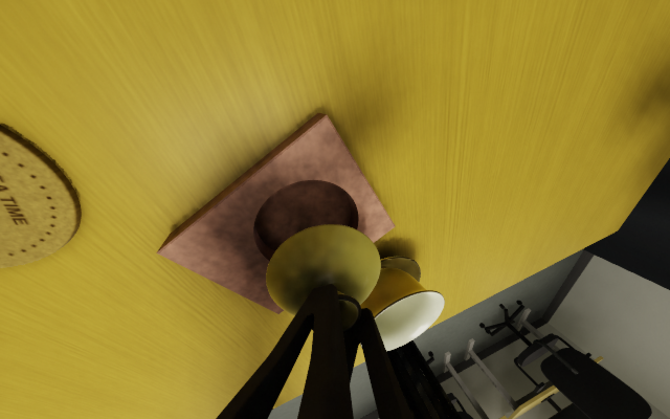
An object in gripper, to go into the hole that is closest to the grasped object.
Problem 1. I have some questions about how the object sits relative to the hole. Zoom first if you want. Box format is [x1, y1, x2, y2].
[190, 150, 400, 360]
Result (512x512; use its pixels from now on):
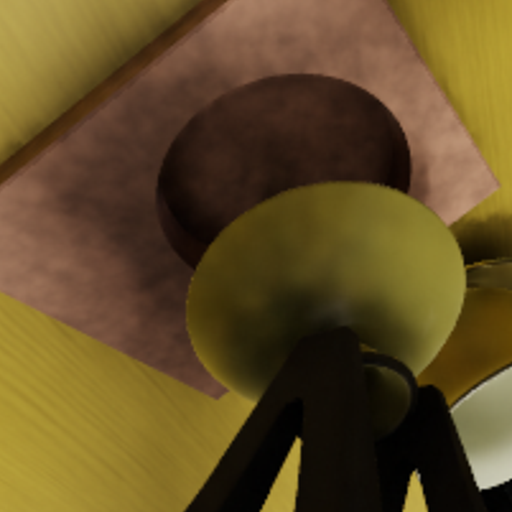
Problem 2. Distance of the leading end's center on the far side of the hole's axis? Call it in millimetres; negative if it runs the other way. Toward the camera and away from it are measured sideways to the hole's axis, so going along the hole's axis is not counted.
16
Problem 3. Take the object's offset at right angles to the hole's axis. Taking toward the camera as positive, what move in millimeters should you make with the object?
16 mm
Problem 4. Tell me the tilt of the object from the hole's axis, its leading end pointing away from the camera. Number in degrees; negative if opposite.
8
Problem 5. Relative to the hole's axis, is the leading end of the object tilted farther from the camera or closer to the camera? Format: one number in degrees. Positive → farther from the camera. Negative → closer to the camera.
8
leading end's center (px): [332, 304]
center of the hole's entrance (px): [293, 194]
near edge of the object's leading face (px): [293, 187]
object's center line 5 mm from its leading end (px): [335, 316]
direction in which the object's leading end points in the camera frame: [-0.19, -0.37, 0.91]
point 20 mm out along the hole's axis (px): [307, 234]
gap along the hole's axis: 32 mm
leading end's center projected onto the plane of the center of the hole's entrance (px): [307, 233]
